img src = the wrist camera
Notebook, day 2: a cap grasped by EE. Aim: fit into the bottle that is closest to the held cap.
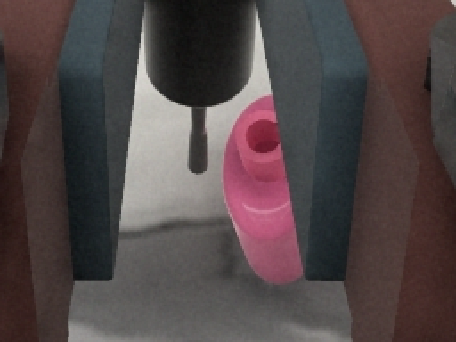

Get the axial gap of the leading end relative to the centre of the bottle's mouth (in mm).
8 mm
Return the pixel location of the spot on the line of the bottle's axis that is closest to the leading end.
(259, 119)
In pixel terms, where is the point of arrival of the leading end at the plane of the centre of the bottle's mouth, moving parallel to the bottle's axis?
(204, 179)
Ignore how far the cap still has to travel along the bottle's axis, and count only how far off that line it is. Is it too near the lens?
Yes
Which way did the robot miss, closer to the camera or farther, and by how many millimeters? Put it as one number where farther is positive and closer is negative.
-4 mm
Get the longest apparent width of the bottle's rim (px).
36 px
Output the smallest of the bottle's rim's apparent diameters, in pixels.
34 px
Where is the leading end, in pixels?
(197, 164)
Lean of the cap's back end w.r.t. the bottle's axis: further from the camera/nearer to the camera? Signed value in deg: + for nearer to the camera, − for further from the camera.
-3.2
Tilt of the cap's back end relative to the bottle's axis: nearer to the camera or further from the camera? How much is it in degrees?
Further, 3.2°
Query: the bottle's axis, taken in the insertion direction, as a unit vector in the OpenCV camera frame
[0.18, 0.54, 0.82]
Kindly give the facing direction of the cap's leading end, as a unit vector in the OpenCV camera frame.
[0.01, 0.63, 0.77]
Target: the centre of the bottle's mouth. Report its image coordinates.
(263, 136)
